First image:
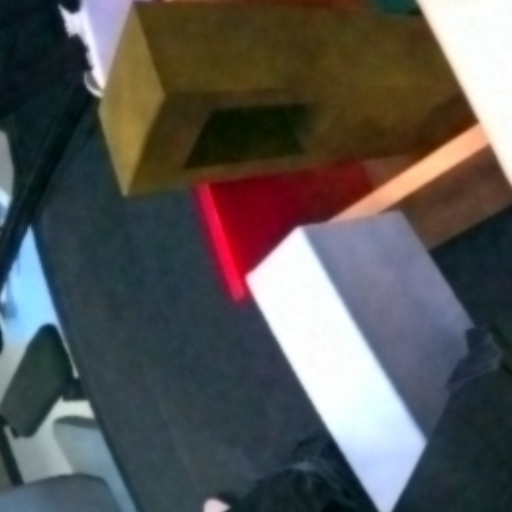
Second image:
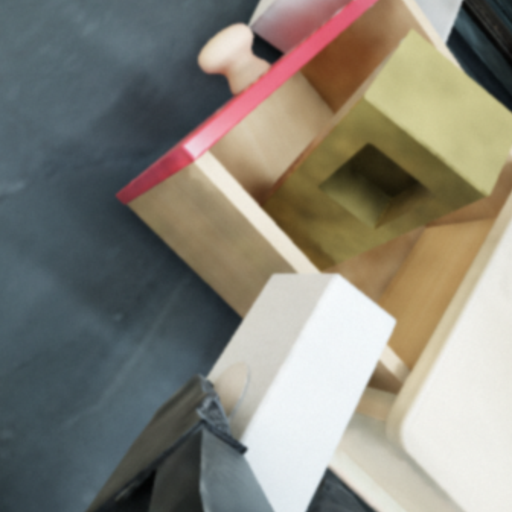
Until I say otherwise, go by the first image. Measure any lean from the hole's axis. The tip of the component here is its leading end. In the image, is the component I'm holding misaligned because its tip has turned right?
No

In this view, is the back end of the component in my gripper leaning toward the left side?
No

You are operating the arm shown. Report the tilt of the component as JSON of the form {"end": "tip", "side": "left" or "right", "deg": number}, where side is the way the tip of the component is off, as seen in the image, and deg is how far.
{"end": "tip", "side": "left", "deg": 3}

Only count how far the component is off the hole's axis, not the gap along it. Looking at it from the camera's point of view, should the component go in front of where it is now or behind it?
behind

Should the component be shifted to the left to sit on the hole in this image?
Yes

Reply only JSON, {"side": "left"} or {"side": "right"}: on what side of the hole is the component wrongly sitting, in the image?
{"side": "right"}

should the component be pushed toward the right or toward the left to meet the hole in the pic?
toward the left
